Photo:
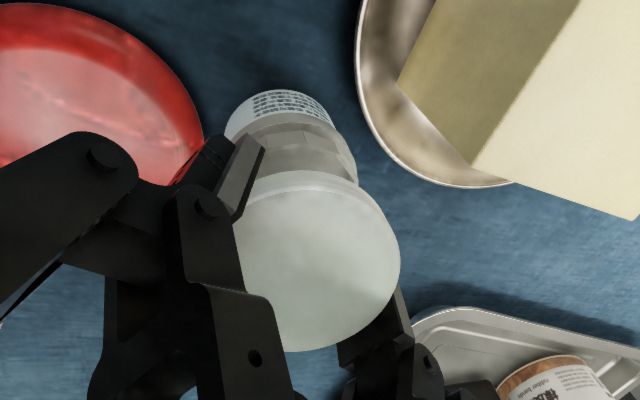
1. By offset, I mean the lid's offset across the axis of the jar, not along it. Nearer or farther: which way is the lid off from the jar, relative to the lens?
Nearer

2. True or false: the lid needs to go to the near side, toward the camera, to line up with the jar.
False

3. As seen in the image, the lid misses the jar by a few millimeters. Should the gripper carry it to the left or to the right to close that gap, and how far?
To the right, 1.9 mm

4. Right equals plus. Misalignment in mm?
-1.9 mm

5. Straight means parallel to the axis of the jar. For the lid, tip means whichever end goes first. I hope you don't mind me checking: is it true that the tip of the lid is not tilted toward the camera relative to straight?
Yes
